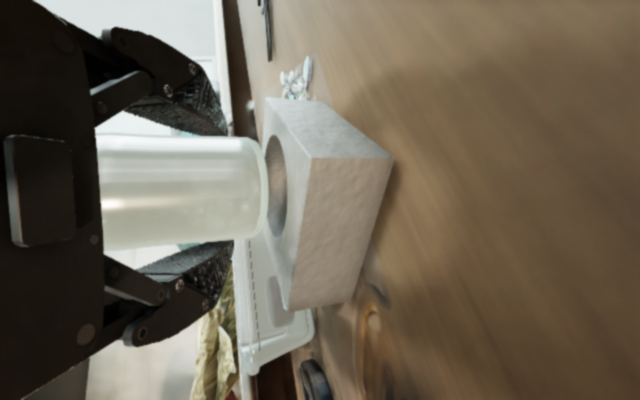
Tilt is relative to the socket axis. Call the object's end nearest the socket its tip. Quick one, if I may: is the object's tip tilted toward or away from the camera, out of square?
Away

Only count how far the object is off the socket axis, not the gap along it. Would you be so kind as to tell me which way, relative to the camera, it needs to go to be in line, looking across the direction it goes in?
Toward the camera

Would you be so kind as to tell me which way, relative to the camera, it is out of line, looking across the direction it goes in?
Away from the camera

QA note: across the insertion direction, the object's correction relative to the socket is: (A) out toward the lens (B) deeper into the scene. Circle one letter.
A
